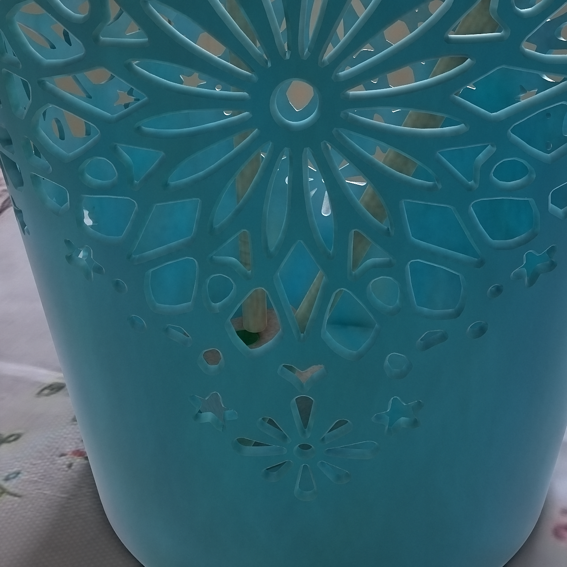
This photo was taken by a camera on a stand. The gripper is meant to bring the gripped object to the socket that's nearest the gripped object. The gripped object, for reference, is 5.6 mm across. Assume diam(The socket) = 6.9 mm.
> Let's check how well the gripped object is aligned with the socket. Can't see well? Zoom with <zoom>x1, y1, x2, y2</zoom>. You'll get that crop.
<zoom>210, 280, 310, 380</zoom>
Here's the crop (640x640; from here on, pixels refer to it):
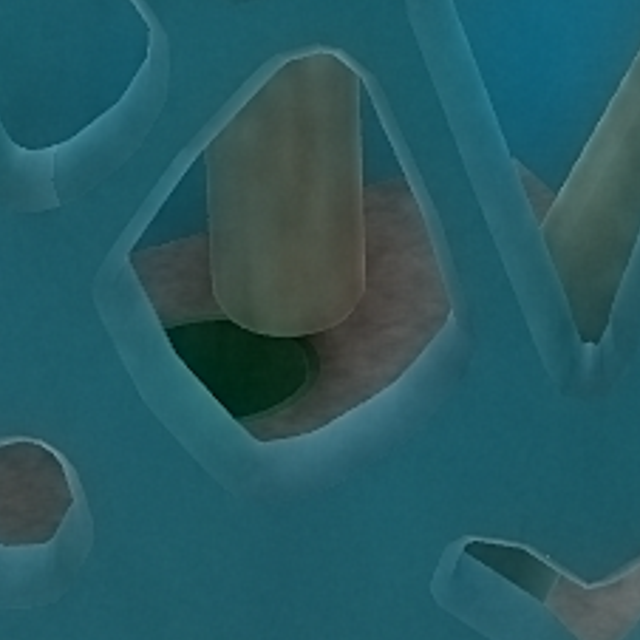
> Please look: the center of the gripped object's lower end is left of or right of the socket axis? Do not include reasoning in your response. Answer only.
Right
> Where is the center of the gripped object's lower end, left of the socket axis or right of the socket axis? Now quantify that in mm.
Right, 2.9 mm
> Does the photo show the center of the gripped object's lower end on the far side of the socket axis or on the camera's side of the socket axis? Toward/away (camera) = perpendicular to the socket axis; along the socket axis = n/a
Far side
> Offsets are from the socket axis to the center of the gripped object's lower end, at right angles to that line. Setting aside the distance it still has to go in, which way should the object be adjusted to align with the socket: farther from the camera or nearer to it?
Nearer
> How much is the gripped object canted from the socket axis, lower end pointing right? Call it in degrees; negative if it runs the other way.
0
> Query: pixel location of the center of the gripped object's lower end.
(290, 307)
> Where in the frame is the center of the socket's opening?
(213, 369)
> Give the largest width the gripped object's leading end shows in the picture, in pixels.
153 px
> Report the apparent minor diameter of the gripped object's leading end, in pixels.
81 px
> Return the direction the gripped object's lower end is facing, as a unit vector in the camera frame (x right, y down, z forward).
[0.02, 0.87, 0.48]
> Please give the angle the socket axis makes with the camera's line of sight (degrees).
58°
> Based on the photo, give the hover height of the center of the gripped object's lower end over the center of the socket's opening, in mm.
1.3 mm
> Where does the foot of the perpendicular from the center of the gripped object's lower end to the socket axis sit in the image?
(211, 339)
